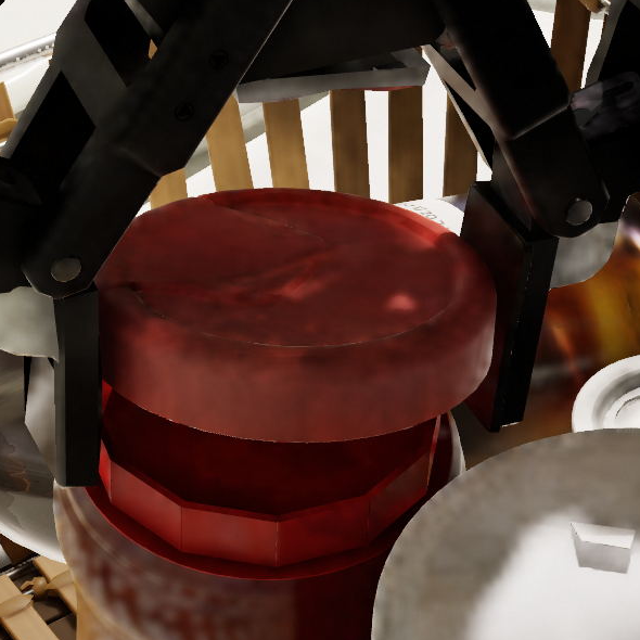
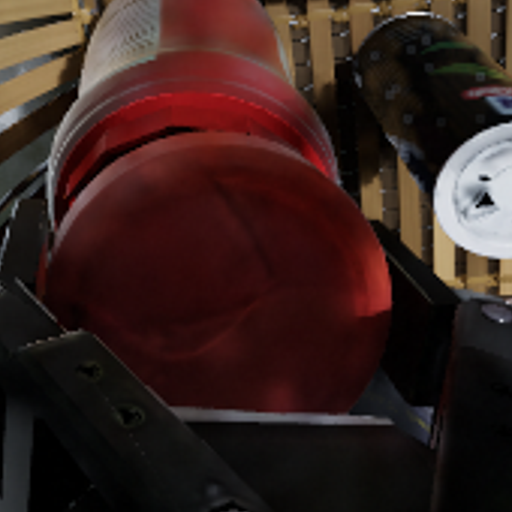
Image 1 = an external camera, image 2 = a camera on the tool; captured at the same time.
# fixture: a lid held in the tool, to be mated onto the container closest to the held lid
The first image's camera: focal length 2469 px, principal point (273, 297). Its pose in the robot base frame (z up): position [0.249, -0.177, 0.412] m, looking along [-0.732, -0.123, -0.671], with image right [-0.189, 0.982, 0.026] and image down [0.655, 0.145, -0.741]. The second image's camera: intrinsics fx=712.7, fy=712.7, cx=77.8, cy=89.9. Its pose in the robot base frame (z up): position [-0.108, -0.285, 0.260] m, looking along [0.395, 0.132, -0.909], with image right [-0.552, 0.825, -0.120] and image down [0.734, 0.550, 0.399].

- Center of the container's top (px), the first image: (264, 389)
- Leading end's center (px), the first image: (288, 342)
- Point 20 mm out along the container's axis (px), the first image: (267, 298)
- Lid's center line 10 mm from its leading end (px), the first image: (290, 286)
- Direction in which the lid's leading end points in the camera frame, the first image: [-0.03, 0.89, 0.45]
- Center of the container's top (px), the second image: (191, 246)
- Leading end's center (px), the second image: (208, 287)
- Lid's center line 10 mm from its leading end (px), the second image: (217, 310)
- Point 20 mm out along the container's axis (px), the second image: (194, 309)
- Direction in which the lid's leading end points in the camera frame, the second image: [0.01, -0.17, 0.99]
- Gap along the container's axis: 11.0 mm
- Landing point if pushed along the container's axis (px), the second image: (205, 253)
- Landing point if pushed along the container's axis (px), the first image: (286, 391)
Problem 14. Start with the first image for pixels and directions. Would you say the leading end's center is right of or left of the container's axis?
Right
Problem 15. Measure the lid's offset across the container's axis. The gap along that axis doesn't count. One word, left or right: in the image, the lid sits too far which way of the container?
right
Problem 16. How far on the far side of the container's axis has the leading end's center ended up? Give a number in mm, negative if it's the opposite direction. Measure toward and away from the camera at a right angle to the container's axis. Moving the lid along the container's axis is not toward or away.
-0.2
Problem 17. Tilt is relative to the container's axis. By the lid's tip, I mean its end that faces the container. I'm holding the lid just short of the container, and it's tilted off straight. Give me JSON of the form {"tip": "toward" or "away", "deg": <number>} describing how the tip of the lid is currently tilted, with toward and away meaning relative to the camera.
{"tip": "toward", "deg": 15}
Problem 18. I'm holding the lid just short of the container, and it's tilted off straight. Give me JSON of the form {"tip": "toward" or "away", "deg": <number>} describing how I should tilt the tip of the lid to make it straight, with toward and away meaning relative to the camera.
{"tip": "away", "deg": 15}
